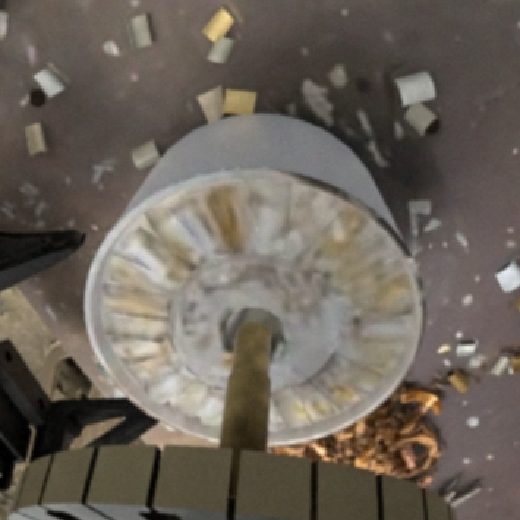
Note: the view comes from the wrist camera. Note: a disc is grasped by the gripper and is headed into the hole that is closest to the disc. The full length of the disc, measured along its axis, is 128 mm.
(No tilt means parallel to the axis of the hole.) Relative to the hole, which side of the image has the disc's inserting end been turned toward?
Right
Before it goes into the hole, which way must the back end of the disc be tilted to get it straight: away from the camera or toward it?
The back end must be tilted 13° toward the camera.
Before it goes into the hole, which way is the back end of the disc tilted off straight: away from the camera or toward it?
The back end is tilted 13° away from the camera.
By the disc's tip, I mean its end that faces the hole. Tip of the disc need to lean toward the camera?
No
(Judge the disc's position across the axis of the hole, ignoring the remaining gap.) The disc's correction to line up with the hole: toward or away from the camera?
Away
